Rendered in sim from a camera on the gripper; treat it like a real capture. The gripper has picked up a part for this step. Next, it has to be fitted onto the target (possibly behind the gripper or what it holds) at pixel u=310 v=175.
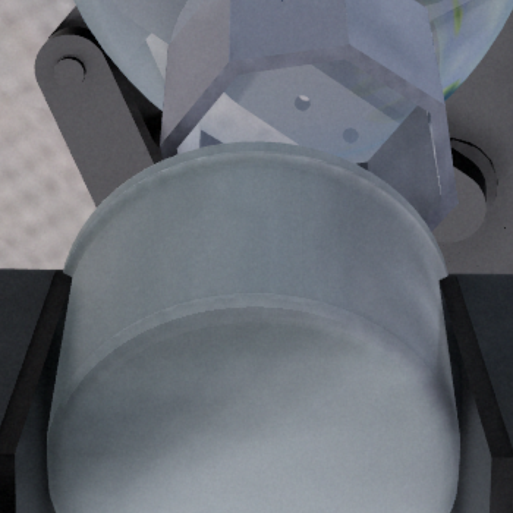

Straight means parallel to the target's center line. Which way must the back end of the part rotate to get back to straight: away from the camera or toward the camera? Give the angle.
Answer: Away from the camera, 2°
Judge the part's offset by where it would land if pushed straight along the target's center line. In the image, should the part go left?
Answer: No
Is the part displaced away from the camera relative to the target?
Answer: Yes
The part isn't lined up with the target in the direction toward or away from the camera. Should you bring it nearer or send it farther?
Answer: Nearer
